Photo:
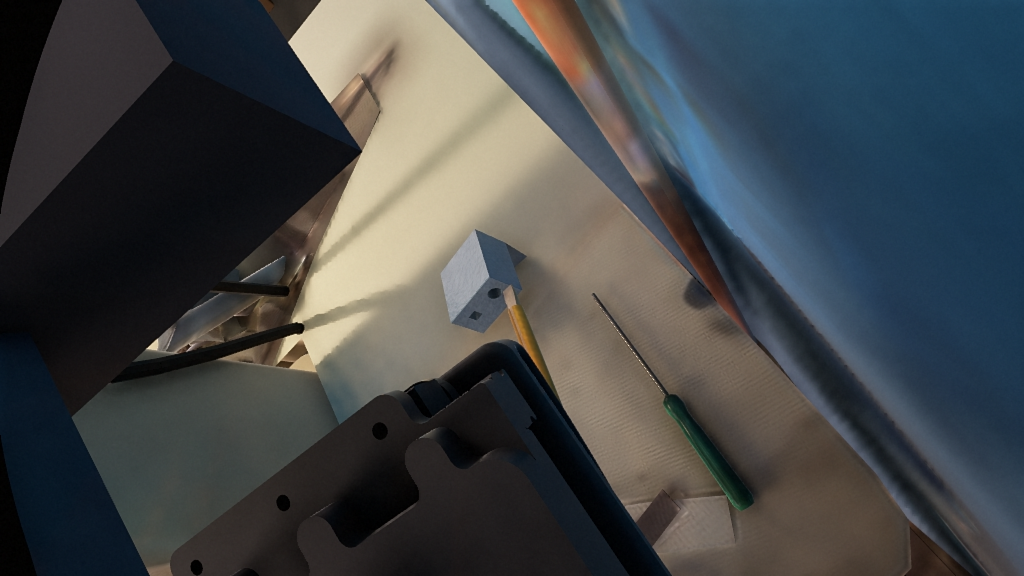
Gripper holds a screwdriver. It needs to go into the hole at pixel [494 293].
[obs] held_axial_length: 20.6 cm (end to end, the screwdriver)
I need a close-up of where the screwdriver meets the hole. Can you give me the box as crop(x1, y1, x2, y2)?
crop(450, 250, 550, 350)
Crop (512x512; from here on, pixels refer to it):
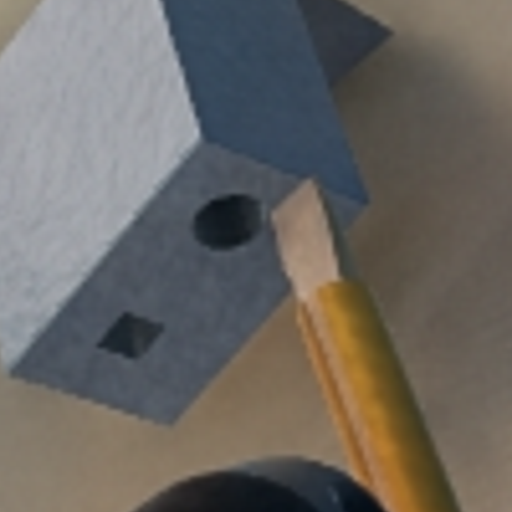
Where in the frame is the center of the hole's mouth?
(229, 221)
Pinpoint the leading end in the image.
(293, 196)
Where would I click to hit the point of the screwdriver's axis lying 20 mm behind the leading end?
(356, 340)
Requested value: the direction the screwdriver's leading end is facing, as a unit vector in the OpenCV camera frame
[-0.29, -0.65, 0.70]
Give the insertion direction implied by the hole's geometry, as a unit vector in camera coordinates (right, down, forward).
[-0.23, -0.67, 0.70]
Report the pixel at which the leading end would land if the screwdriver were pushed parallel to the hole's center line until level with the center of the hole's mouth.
(288, 181)
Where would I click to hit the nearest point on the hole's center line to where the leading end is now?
(234, 236)
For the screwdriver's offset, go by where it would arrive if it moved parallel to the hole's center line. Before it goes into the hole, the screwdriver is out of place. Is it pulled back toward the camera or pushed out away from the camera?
Pulled back
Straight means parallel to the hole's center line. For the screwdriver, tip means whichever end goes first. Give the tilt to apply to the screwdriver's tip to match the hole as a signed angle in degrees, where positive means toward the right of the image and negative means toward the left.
+3.6°
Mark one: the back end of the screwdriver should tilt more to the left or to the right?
left
